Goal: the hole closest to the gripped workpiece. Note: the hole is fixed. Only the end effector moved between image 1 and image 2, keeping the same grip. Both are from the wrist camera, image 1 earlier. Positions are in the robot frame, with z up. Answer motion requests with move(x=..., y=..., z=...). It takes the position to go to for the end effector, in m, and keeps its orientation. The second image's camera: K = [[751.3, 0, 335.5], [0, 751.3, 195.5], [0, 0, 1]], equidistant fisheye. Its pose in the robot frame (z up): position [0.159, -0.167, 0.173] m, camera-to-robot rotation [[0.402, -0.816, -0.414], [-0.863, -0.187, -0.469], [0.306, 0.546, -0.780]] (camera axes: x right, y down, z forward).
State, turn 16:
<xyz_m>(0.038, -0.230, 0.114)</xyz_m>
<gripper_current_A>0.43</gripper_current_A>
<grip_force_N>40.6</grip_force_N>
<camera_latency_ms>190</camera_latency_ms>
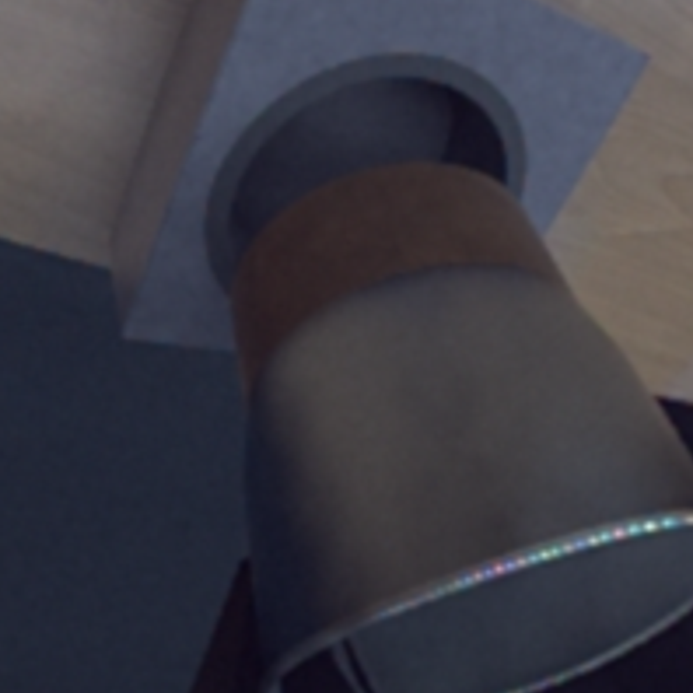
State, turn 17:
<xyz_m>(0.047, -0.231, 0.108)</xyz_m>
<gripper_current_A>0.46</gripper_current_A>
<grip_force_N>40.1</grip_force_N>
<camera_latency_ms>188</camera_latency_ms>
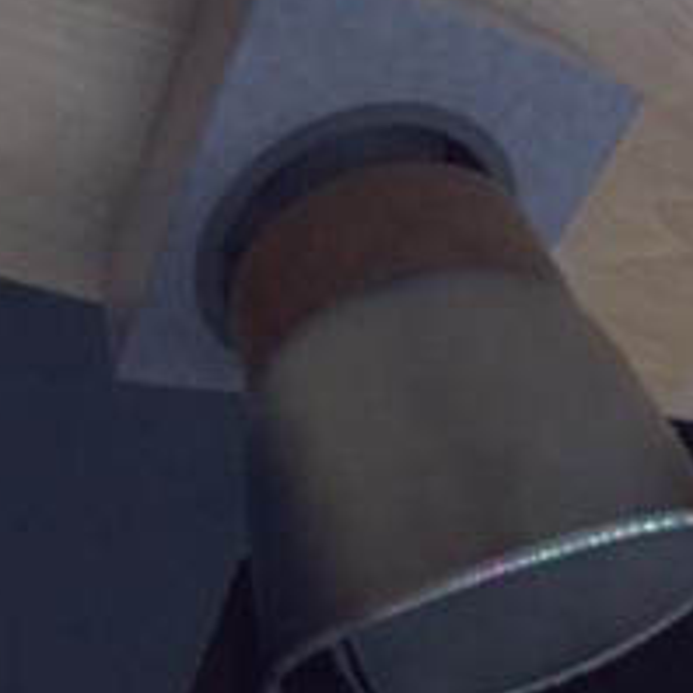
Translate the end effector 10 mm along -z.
move(x=0.047, y=-0.231, z=0.098)
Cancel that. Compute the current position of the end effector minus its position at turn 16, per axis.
(0.009, -0.001, -0.006)
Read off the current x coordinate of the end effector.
0.047
